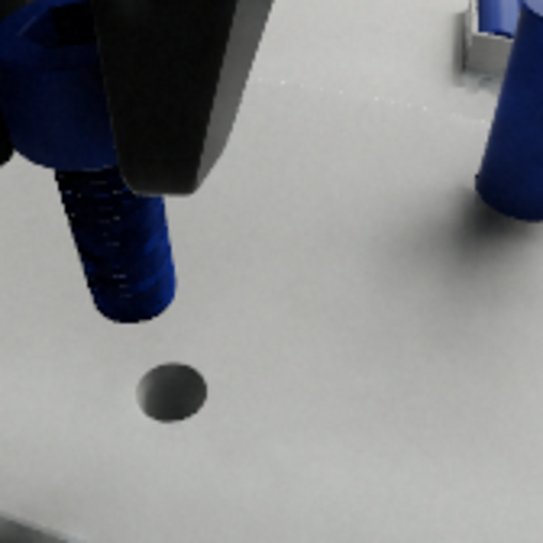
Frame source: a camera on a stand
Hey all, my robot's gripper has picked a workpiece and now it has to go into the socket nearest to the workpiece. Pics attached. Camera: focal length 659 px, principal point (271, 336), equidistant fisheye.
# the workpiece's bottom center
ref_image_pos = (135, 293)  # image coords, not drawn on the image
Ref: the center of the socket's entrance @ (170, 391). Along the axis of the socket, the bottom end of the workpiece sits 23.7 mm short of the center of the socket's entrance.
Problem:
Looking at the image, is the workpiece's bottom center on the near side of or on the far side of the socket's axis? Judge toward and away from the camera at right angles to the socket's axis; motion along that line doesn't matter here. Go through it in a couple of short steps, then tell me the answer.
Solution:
Bottom at (135, 293), socket at (170, 391)
Gap along the axis ≈ 23.7 mm
Pushed straight in, it lands at (161, 426)
Its miss has a component of 32.8 px to the near side
Scale that way ≈ 6.64 px/mm
Offset = 32.8 / 6.64 = 4.9 mm
Answer: near side

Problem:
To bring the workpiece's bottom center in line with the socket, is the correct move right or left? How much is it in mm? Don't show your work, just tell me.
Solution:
right, 1.9 mm

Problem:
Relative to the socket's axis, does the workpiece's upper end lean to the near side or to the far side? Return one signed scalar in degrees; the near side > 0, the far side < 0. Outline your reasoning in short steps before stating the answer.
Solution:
Bottom at (135, 293)
20 mm back along its center line: (96, 120)
If it were straight, that would be at (104, 108)
The difference has a component of 9.4 px to the near side
At about 6.66 px/mm, that's 9.4 / 6.66 = 1.4 mm
Its upper end leans asin(1.4 / 20) = 4° that way, so its bottom points to the far side
Answer: 4

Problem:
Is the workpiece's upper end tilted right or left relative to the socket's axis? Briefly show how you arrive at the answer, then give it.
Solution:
Bottom at (135, 293)
20 mm back along its center line: (96, 120)
If it were straight, that would be at (104, 108)
The difference has a component of 9.4 px left
At about 13.56 px/mm, that's 9.4 / 13.56 = 0.7 mm
Its upper end leans asin(0.7 / 20) = 2° that way, so its bottom points right
Answer: left

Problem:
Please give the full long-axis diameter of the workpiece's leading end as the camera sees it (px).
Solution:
85 px

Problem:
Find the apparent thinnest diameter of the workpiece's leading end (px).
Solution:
65 px

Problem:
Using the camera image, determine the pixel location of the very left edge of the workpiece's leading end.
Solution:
(93, 301)

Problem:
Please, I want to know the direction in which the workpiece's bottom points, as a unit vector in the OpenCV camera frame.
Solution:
[-0.01, 0.58, 0.82]
